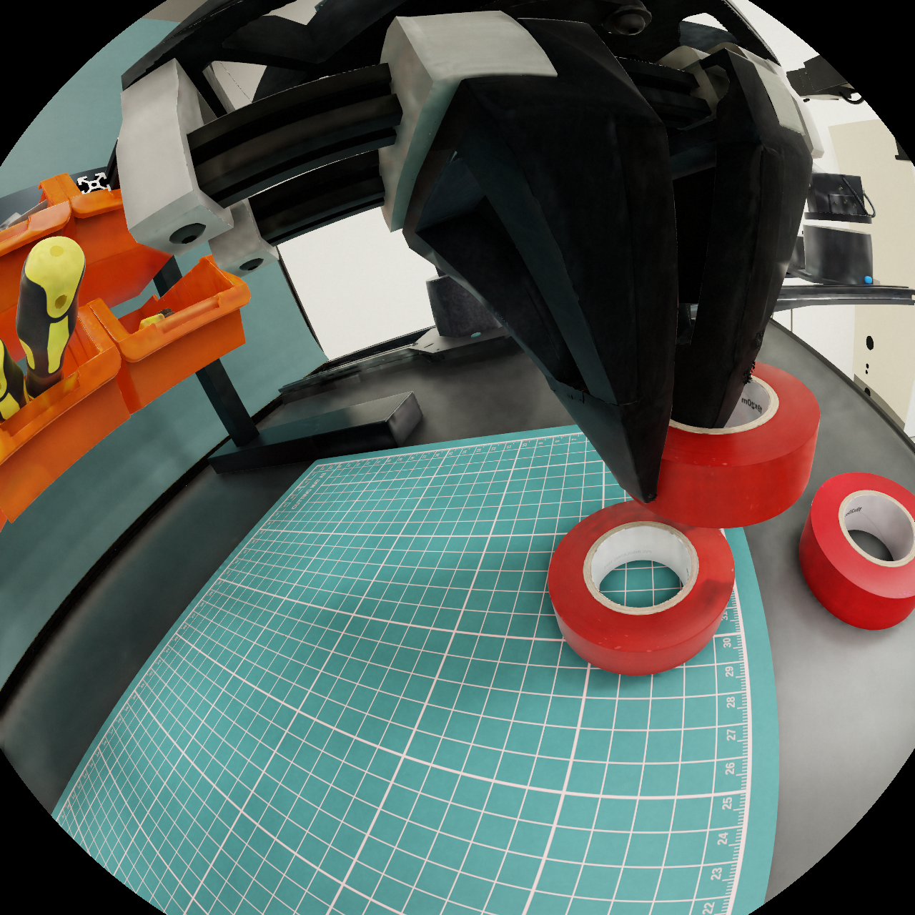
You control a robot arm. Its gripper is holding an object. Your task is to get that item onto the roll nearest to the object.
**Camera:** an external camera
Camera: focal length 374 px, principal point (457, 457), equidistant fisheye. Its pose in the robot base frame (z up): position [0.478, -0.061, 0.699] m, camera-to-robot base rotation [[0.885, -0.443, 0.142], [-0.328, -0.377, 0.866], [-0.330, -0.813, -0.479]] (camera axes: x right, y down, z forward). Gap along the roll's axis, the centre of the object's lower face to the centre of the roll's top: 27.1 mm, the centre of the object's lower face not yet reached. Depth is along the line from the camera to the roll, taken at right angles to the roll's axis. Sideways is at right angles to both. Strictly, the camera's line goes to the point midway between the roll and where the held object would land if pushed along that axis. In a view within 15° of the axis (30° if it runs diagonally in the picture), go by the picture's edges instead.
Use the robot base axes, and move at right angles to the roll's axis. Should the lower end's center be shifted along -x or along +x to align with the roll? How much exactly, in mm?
27.1 mm -x
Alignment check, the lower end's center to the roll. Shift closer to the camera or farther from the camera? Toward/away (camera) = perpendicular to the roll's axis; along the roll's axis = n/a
closer
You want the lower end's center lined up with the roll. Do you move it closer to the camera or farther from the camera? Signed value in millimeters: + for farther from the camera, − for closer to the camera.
-17.9
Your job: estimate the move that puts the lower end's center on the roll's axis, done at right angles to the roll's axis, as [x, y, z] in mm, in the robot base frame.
[-27.1, 3.8, 0.0]
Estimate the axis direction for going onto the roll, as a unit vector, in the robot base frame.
[0.00, 0.00, -1.00]
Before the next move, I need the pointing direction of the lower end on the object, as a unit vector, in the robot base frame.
[0.01, -0.02, -1.00]
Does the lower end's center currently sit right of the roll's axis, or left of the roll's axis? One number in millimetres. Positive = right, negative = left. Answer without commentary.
+20.7
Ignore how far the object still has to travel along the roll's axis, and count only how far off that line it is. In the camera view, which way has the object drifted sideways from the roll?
To the right
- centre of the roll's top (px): (641, 562)
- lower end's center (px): (712, 455)
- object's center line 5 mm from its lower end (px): (712, 441)
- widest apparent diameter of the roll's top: 189 px
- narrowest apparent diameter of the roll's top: 151 px
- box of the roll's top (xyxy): [547, 497, 735, 649]
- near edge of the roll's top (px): (622, 650)
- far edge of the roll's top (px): (651, 496)
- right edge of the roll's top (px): (736, 566)
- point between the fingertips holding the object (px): (660, 466)
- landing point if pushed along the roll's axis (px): (706, 523)
